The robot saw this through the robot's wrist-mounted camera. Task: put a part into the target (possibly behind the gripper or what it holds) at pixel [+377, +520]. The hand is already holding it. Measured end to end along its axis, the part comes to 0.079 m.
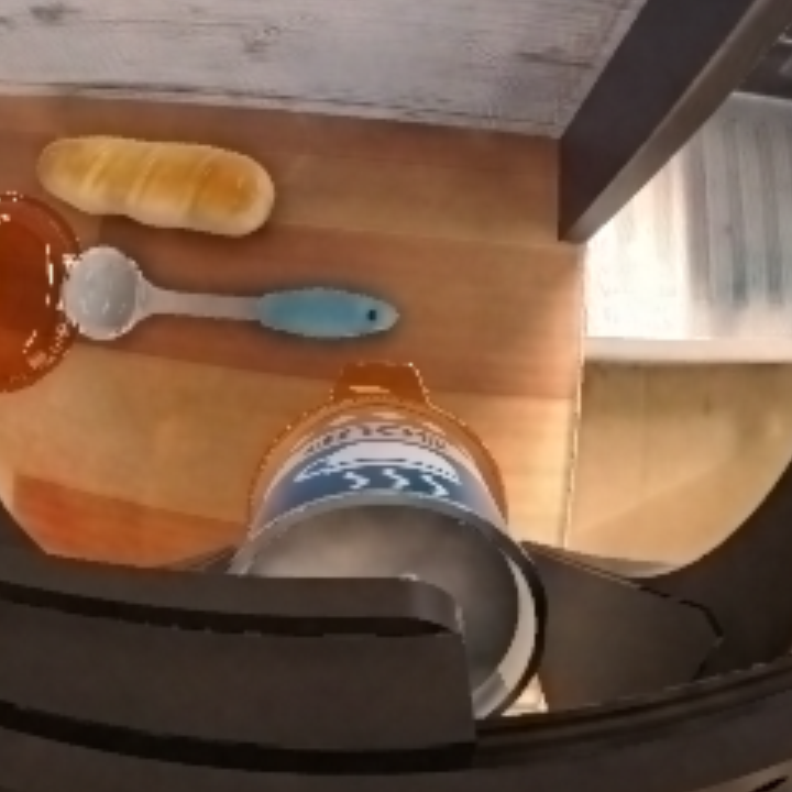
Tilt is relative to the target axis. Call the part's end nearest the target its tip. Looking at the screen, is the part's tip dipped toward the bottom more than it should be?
No

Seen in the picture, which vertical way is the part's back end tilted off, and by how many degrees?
Down, 12.3°

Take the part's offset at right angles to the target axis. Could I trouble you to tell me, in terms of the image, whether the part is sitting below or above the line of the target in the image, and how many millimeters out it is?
Above, 6.2 mm
